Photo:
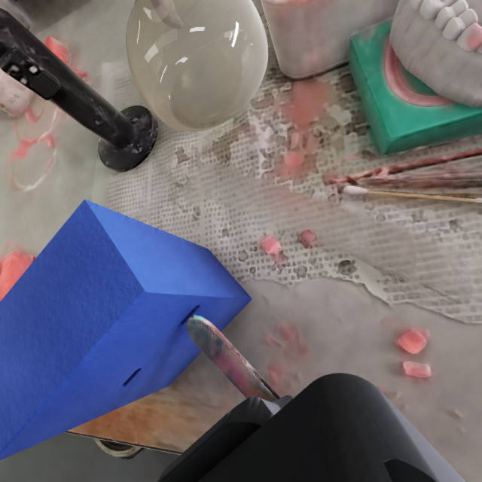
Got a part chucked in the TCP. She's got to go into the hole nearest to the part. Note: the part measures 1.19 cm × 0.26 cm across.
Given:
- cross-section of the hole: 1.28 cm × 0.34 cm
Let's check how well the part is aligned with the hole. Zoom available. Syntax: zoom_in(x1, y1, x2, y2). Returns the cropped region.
zoom_in(140, 280, 270, 410)
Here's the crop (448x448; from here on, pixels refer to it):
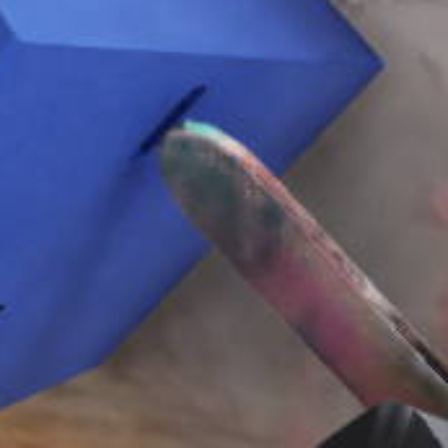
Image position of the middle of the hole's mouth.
x=167, y=123
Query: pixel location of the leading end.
x=168, y=130
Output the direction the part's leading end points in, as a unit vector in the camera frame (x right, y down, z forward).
[-0.69, -0.72, 0.06]
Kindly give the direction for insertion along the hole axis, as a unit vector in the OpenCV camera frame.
[-0.63, -0.64, 0.43]
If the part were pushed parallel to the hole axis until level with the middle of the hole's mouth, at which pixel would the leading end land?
x=160, y=119
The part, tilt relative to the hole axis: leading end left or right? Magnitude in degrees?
6.9° left
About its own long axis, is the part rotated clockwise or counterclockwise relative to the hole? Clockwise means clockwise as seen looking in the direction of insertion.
counterclockwise
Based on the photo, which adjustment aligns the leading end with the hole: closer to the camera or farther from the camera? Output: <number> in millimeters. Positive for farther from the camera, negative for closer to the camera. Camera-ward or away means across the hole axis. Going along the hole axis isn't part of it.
+2.5
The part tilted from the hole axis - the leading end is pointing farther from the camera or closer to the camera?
closer
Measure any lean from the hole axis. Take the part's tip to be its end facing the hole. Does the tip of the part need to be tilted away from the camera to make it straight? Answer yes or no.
yes
